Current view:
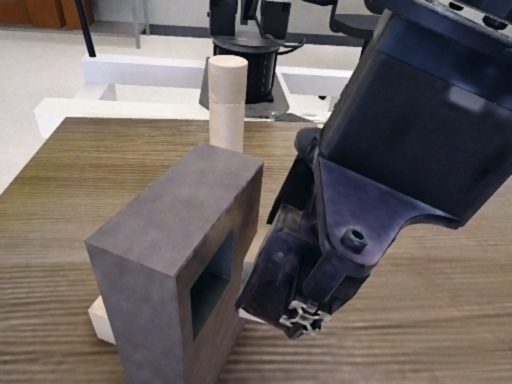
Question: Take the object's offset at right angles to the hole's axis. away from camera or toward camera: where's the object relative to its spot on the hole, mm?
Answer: away from camera, 12.6 mm

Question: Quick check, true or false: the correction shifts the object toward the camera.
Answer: True

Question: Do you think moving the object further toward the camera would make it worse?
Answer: No

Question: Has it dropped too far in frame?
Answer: No

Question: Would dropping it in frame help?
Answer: Yes

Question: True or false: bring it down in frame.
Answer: True

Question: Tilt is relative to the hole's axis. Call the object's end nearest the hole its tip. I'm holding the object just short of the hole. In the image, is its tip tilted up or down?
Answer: Down

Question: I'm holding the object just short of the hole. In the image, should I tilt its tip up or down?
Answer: Up

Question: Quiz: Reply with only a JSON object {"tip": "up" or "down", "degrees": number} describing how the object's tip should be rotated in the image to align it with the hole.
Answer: {"tip": "up", "degrees": 7}

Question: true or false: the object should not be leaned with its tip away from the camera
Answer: false
